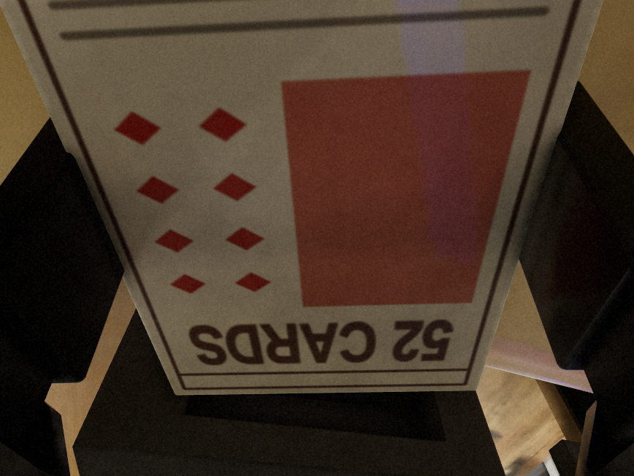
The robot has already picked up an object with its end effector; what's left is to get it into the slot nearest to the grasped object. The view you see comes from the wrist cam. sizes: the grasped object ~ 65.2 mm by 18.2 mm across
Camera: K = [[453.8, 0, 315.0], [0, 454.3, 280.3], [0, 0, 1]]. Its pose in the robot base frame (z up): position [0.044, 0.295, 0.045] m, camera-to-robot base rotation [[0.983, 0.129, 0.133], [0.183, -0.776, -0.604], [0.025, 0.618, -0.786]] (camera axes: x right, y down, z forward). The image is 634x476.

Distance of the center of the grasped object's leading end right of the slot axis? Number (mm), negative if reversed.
-0.7
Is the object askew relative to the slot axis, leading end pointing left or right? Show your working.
Leading end at x=323, y=360
50 mm back along its center line: x=311, y=160
If it were straight, that would be at x=383, y=154
The difference has a component of 65.4 px left
At about 6.27 px/mm, that's 65.4 / 6.27 = 10.4 mm
Its back end leans asin(10.4 / 50) = 12° that way, so its leading end points right
Answer: right
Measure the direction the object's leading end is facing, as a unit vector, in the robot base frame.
[0.23, -0.97, -0.07]
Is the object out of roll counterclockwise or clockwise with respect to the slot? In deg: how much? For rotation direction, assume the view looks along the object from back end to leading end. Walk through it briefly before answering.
Across its leading end, its midline runs from x=183, y=363 to x=467, y=357
Matched to the slot, that would run from x=183, y=365 to x=467, y=356
So it's rolled about 1° clockwise
Answer: clockwise, 1°
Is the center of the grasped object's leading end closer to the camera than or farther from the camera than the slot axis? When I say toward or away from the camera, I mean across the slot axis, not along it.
closer
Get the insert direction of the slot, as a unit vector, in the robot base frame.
[0.00, -1.00, 0.00]
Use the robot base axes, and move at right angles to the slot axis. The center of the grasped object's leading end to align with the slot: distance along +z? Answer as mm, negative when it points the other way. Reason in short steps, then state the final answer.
Move right ≈ 0.7 mm, along [0.97, 0.00, 0.25]
Move farther from the camera ≈ 2.7 mm, along [0.25, 0.00, -0.97]
z: 0.7 × 0.25 + 2.7 × -0.97 = -2.4 mm
Answer: -2.4
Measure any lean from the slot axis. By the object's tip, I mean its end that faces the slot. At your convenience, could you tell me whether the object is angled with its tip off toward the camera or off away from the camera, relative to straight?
Away
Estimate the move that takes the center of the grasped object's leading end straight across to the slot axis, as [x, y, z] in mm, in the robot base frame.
[1.4, 0.0, -2.5]
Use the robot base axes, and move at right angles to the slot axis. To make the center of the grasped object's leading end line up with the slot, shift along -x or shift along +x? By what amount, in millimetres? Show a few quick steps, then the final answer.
Move right ≈ 0.7 mm, along [0.97, 0.00, 0.25]
Move farther from the camera ≈ 2.7 mm, along [0.25, 0.00, -0.97]
x: 0.7 × 0.97 + 2.7 × 0.25 = 1.4 mm
Answer: +x, 1.4 mm
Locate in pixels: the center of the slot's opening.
x=316, y=396
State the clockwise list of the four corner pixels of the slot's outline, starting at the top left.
x=193, y=353, x=431, y=381, x=447, y=442, x=176, y=413
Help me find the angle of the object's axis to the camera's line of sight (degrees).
38°
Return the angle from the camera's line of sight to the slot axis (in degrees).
39°
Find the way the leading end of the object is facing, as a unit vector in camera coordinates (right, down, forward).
[0.05, 0.74, 0.67]
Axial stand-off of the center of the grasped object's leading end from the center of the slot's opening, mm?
16.2 mm
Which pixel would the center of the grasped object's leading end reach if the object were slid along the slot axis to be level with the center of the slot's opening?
x=311, y=403
